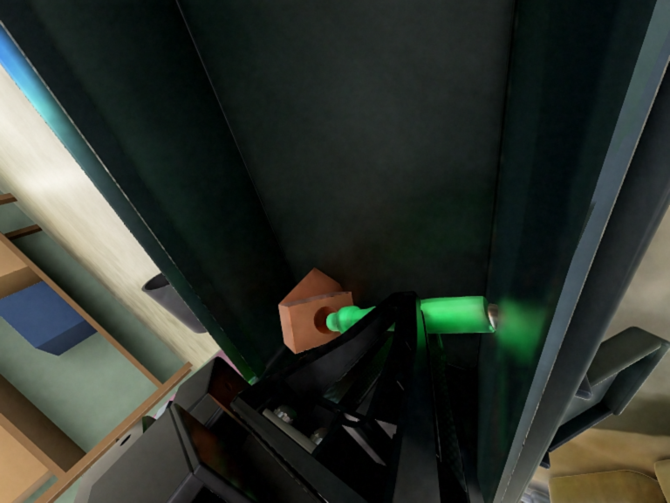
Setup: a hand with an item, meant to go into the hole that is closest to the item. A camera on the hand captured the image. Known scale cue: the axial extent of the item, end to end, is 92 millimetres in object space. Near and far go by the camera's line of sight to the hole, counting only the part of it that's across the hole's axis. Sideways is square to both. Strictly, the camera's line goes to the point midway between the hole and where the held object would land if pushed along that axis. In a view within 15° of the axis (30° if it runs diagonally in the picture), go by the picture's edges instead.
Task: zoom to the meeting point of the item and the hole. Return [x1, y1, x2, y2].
[290, 270, 390, 370]
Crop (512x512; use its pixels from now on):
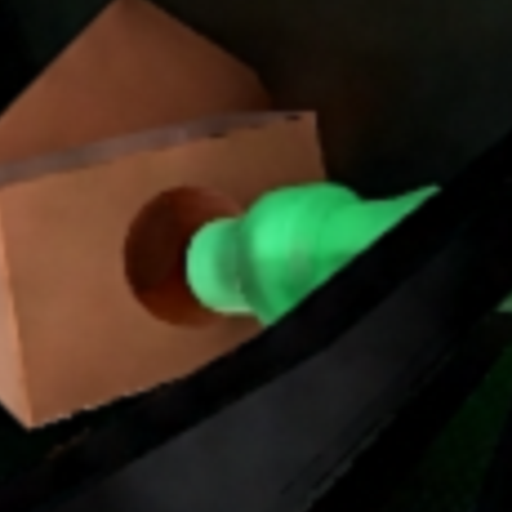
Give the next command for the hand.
Tilt the item's back end 11.9° toward the bottom of the picture and 17.2° to the near side, pivoting on its leading end. Move the item 1 mm to the far side. Then slide it straight in.
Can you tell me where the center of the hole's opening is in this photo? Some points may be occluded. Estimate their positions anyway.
(193, 256)
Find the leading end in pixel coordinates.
(219, 266)
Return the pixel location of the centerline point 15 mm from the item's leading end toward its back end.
(305, 262)
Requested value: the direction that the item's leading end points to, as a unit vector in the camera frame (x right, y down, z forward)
[-0.70, 0.25, 0.67]
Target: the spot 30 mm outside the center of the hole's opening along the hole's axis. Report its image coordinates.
(295, 284)
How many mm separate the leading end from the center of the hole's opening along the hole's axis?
11 mm
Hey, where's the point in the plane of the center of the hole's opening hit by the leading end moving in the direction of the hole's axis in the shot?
(187, 256)
